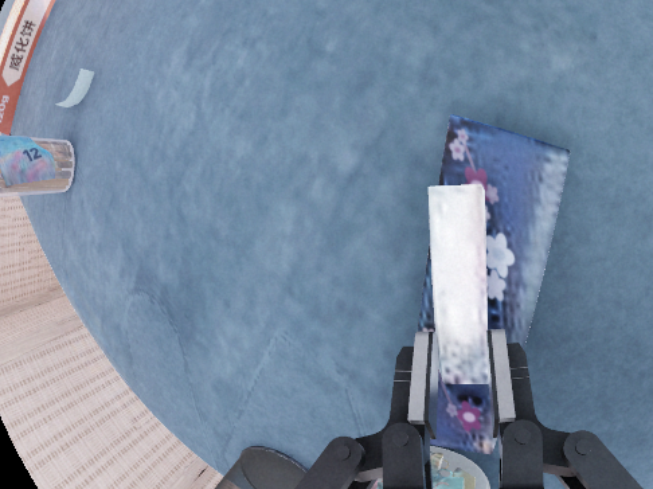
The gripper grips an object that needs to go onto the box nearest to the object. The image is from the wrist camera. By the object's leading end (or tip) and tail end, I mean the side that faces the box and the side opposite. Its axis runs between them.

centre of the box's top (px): [473, 311]
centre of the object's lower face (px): [459, 287]
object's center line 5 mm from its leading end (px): [459, 290]
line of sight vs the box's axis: 20 degrees
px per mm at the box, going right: 2.2
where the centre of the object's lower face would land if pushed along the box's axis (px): [461, 276]
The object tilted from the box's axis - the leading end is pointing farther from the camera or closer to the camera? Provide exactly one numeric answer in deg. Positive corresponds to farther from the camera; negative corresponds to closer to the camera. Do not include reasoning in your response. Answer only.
1
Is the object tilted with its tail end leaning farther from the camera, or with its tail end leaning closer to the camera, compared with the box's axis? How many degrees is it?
1 degree closer
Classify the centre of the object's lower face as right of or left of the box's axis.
left
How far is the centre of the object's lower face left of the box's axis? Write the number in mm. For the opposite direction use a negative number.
6
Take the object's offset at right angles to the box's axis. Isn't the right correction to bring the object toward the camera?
No
